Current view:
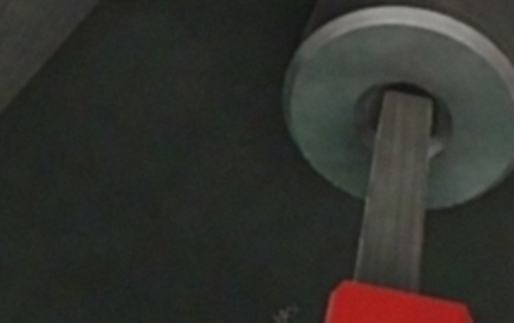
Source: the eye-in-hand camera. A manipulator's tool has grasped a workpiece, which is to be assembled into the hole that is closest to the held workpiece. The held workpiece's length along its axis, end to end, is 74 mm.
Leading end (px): (405, 111)
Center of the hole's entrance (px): (402, 121)
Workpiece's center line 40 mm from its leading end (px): (383, 299)
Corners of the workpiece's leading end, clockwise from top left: (386, 87), (433, 96), (424, 134), (378, 125)
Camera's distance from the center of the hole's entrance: 15.5 cm
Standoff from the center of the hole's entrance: 0.2 cm
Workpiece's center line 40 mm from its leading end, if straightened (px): (363, 304)
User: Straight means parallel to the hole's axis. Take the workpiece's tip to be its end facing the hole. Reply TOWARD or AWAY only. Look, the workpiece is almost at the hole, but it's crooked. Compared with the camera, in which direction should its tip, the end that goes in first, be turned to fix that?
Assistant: TOWARD
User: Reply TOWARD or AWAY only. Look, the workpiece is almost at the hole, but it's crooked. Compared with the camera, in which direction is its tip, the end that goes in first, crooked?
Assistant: AWAY
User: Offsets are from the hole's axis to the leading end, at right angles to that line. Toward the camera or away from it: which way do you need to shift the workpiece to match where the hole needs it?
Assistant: Away
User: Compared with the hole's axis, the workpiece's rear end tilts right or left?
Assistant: Right
